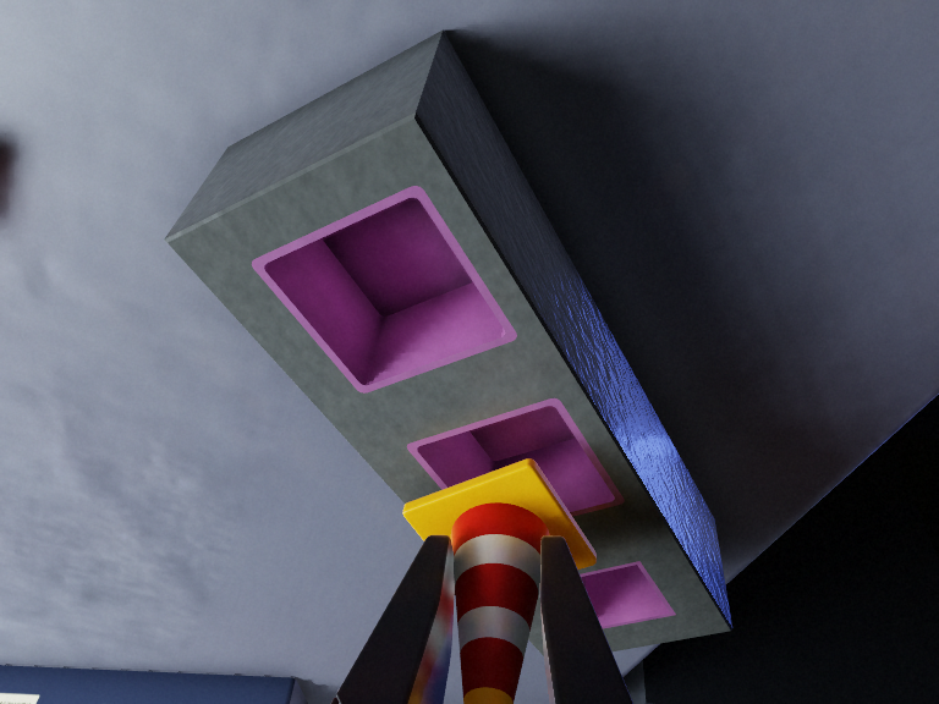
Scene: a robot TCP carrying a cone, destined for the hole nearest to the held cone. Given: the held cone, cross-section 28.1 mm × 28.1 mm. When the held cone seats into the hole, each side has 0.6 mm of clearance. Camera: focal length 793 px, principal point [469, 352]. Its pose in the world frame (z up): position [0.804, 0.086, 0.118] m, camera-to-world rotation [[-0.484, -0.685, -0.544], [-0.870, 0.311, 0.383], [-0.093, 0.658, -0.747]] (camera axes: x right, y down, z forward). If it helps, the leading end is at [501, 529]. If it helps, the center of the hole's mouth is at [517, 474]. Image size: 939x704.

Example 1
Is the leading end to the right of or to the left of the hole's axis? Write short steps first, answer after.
Leading end at [501, 529], hole at [517, 474]
Gap along the axis ≈ 7.7 mm
Pushed straight in, it lands at [503, 497]
Its miss has a component of 11.8 px to the left
Scale that way ≈ 5.07 px/mm
Offset = 11.8 / 5.07 = 2.3 mm
Answer: left

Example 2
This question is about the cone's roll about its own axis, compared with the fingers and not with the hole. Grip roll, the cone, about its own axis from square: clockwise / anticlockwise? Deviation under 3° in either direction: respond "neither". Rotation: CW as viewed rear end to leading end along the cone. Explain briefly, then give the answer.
Across its leading end, its midline runs from [439, 550] to [566, 506]
Square in the fingers, that would run from [429, 528] to [574, 529]
So it's rolled about 25° anticlockwise
Answer: anticlockwise

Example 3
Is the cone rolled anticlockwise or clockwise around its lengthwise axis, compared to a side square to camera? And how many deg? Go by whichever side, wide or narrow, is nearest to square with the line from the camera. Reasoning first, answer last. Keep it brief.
Across its leading end, its midline runs from [439, 550] to [566, 506]
Square to the camera, that would run from [429, 522] to [573, 535]
So it's rolled about 32° anticlockwise
Answer: anticlockwise, 32°

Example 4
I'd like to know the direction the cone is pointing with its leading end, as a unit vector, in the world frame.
[-0.12, 0.07, -0.99]

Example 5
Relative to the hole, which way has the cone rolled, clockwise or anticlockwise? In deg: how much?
anticlockwise, 1°

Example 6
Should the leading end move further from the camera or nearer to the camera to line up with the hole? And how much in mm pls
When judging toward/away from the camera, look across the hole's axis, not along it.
nearer, 7.5 mm

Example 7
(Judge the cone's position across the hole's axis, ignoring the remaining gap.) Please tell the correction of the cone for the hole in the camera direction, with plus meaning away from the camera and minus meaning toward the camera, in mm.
-7.5 mm

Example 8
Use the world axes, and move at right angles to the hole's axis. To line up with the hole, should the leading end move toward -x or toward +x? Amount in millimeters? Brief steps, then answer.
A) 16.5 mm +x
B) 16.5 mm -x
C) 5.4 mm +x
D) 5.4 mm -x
Move to the right ≈ 2.3 mm, along [-0.50, -0.87, 0.00]
Move further from the camera ≈ -7.5 mm, along [-0.87, 0.50, 0.00]
x: 2.3 × -0.5 + -7.5 × -0.87 = 5.4 mm
Answer: C

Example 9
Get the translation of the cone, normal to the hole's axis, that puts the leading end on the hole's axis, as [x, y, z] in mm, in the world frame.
[5.3, -5.7, 0.0]

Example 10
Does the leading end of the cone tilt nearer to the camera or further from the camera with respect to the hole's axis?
further

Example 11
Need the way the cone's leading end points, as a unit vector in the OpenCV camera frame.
[0.09, -0.55, 0.83]

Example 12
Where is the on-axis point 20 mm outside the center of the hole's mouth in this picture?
[511, 562]

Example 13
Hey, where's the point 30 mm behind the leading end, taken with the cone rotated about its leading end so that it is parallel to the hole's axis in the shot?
[489, 678]

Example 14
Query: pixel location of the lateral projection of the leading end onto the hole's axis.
[515, 506]
